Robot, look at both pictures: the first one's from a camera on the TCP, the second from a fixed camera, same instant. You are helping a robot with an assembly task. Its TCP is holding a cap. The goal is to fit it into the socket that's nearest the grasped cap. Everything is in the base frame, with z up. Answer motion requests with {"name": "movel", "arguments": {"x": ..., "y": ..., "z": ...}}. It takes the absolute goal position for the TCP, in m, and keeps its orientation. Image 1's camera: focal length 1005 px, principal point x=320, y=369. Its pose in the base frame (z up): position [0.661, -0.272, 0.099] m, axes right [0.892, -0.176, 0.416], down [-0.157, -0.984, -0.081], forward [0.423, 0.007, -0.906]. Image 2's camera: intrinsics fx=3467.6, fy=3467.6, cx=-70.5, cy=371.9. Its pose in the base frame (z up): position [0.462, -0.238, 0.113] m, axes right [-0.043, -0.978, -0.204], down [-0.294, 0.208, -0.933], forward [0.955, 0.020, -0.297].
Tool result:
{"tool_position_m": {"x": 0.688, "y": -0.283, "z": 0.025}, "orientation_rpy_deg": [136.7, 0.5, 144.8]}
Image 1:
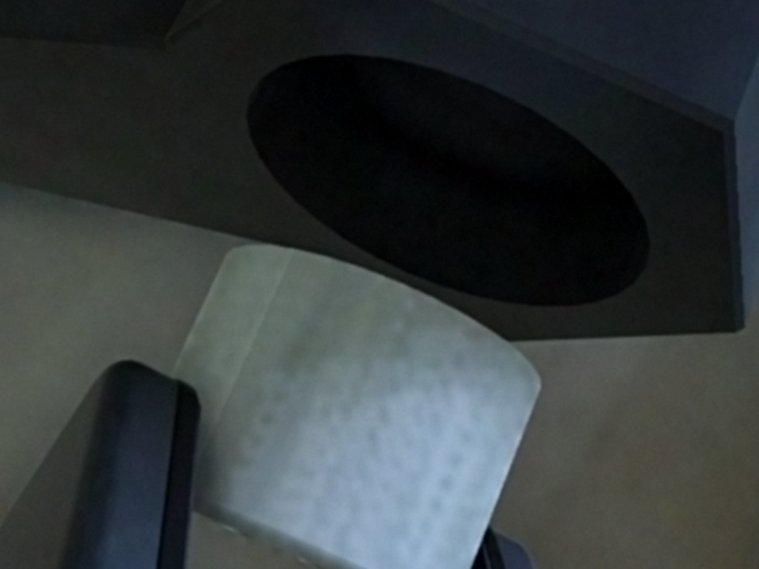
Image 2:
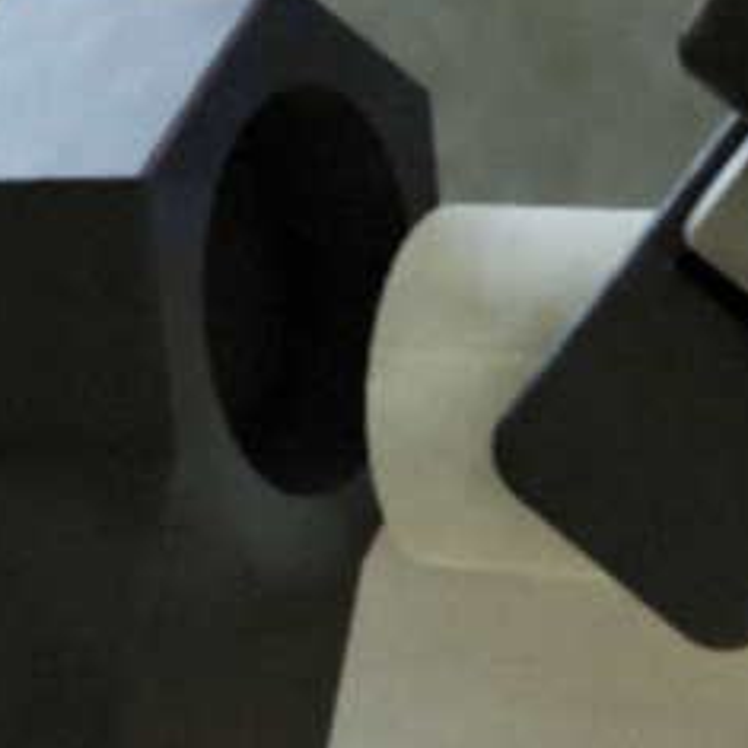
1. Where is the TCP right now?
{"x": 0.688, "y": -0.283, "z": 0.025}
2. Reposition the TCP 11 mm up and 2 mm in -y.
{"name": "movel", "arguments": {"x": 0.688, "y": -0.285, "z": 0.036}}
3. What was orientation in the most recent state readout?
[136.7, 0.5, 144.8]
